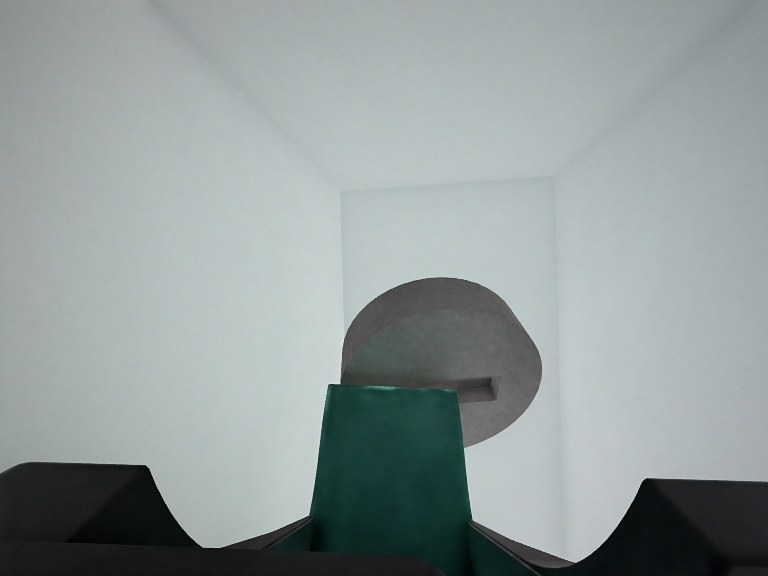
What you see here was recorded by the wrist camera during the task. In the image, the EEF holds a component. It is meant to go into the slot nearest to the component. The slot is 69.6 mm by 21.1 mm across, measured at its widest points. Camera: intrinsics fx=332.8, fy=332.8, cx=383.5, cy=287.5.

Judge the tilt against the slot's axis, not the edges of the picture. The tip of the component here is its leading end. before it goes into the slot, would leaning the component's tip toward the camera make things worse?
yes

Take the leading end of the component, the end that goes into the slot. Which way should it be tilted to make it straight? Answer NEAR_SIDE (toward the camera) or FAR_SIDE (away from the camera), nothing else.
FAR_SIDE

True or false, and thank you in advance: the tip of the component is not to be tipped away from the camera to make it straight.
False

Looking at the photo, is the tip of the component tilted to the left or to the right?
To the right.

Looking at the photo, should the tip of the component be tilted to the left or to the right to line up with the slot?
To the left.

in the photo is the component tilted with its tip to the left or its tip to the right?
right

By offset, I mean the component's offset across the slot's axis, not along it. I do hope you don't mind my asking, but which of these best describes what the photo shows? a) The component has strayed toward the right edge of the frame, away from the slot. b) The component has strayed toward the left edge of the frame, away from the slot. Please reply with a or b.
b

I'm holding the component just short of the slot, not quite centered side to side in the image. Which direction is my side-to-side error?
Leftward.

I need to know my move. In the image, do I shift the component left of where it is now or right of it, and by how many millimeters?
Right of it, 28 mm

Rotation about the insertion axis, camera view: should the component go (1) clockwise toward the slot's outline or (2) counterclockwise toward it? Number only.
2

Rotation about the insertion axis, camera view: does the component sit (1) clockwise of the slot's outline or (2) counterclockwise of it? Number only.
1

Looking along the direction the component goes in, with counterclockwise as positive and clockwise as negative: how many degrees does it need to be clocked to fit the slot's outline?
4°

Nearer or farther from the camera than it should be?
nearer

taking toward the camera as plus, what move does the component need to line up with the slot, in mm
-15 mm

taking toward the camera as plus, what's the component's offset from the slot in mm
+15 mm
